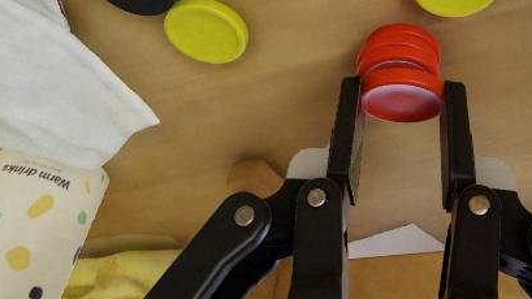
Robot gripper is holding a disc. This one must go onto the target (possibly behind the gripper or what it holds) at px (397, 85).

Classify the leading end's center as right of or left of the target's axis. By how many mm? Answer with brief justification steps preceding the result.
Leading end at (402, 90), target at (397, 85)
Gap along the axis ≈ 6.7 mm
Pushed straight on, it lands at (402, 76)
Its miss has a component of 4.5 px right
Scale that way ≈ 2.66 px/mm
Offset = 4.5 / 2.66 = 1.7 mm
So: right, 1.7 mm
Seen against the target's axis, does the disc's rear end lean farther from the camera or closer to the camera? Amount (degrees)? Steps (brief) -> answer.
If it were straight, the disc would be seen about 50° from end-on
It's seen about 61° from end-on
Its rear end leans 61 - 50 = 11° farther from the camera, so its leading end points closer to the camera
So: farther, 11°
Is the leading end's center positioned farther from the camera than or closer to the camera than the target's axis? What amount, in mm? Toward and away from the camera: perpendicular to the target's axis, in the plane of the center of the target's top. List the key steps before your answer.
Leading end at (402, 90), target at (397, 85)
Gap along the axis ≈ 6.7 mm
Pushed straight on, it lands at (402, 76)
Its miss has a component of 8.9 px closer to the camera
Scale that way ≈ 1.75 px/mm
Offset = 8.9 / 1.75 = 5.1 mm
So: closer, 5.1 mm
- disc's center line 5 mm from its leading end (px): (401, 103)
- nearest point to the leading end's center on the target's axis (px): (397, 99)
